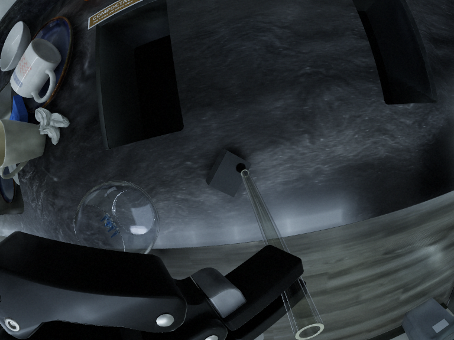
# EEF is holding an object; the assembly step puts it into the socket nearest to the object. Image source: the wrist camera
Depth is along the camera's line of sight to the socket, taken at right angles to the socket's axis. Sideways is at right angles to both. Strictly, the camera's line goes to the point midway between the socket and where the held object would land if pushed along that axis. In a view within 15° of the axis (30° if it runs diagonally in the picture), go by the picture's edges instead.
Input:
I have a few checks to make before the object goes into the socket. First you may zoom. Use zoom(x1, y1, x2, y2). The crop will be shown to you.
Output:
zoom(200, 120, 300, 220)
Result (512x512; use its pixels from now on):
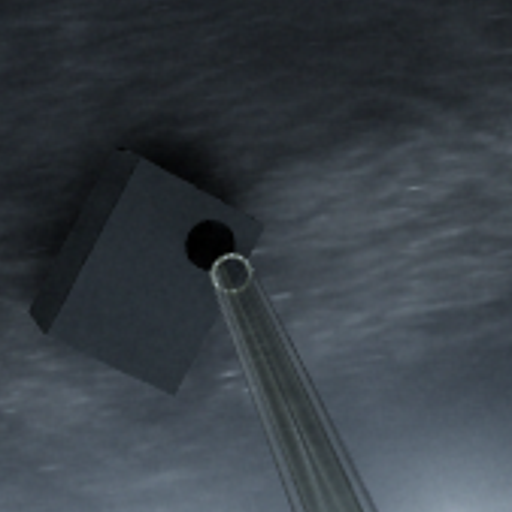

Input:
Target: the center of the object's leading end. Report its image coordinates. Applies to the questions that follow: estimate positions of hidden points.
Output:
(231,274)

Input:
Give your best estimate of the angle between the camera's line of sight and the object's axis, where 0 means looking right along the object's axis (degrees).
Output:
16.0°

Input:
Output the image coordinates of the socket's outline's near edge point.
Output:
(188,234)

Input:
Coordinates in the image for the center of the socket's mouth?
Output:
(210,245)

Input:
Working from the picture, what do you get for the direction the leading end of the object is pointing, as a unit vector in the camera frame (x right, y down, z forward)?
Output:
[-0.03, -0.24, 0.97]

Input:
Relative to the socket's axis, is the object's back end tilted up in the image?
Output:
no

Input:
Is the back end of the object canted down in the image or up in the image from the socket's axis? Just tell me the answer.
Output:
down

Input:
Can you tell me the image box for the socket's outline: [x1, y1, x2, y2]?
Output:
[185, 219, 235, 270]

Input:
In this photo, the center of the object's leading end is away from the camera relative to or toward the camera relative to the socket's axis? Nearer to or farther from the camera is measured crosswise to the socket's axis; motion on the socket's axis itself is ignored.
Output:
away

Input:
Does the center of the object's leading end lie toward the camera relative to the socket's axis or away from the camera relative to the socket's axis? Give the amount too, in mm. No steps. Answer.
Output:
away, 7.1 mm

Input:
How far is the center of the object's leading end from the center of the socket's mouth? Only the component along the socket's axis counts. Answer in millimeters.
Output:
2.3 mm

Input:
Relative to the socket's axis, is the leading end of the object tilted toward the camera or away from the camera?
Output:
away

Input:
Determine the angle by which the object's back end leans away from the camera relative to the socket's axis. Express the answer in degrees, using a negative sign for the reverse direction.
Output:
-8.9

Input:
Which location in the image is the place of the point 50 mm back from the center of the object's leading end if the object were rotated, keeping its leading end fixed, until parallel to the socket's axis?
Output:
(314,317)

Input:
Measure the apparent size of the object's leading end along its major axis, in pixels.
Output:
44 px

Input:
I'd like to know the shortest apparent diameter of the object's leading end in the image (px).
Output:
42 px

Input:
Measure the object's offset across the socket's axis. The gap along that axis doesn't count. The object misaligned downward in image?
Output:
Yes

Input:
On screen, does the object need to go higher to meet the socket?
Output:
Yes

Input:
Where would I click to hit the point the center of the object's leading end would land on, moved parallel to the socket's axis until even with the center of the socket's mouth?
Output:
(228,272)
